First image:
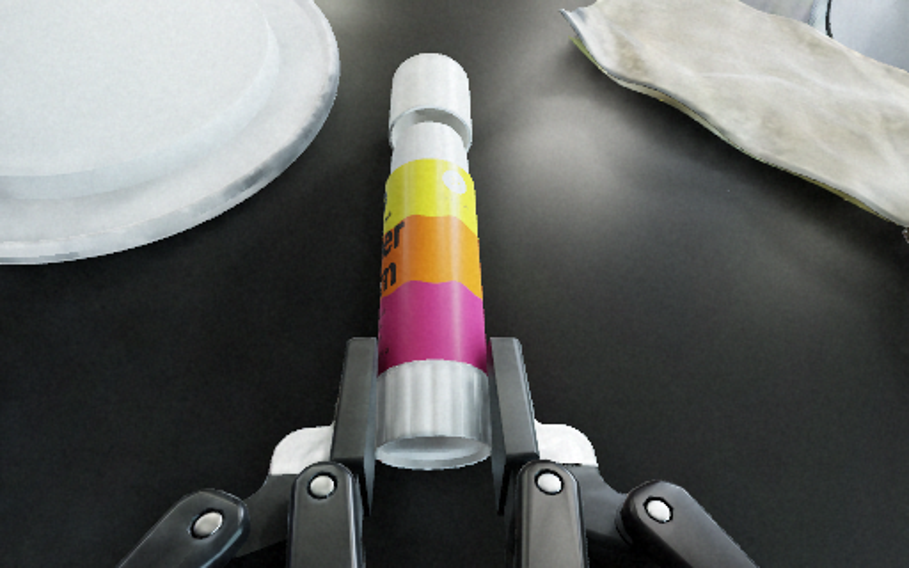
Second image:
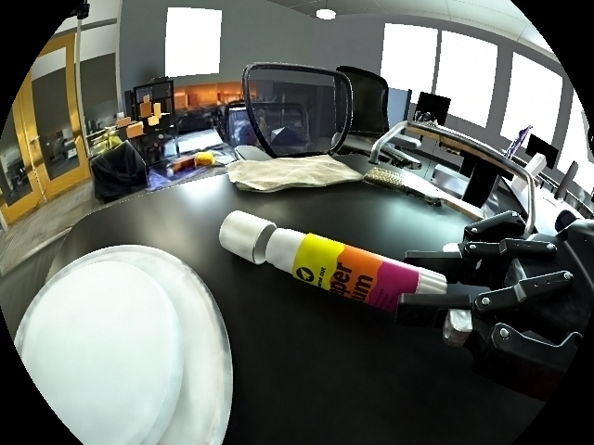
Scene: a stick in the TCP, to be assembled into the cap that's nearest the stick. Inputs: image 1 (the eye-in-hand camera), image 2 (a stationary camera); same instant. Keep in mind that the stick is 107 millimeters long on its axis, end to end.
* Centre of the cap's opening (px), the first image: [430, 139]
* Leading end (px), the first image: [429, 148]
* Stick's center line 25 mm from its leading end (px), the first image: [430, 201]
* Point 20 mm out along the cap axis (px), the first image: [429, 180]
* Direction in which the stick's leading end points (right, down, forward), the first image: [-0.03, -0.84, 0.55]
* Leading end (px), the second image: [274, 245]
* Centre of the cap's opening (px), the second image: [265, 243]
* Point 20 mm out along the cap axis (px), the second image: [292, 254]
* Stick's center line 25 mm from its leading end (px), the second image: [309, 258]
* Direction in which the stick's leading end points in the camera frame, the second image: [-0.90, -0.28, 0.34]
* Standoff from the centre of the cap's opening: 7.1 mm
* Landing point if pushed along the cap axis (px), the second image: [265, 241]
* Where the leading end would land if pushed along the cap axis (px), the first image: [429, 134]
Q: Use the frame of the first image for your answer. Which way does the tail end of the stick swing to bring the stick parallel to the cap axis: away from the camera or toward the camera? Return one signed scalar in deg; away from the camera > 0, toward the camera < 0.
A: +1
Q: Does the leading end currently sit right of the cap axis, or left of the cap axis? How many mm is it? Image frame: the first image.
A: 0.3 mm left
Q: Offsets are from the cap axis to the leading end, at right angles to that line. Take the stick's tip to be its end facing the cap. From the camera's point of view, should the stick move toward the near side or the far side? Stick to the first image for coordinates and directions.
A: Toward the far side.
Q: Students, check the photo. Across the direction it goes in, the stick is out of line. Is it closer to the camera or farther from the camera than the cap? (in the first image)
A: Closer
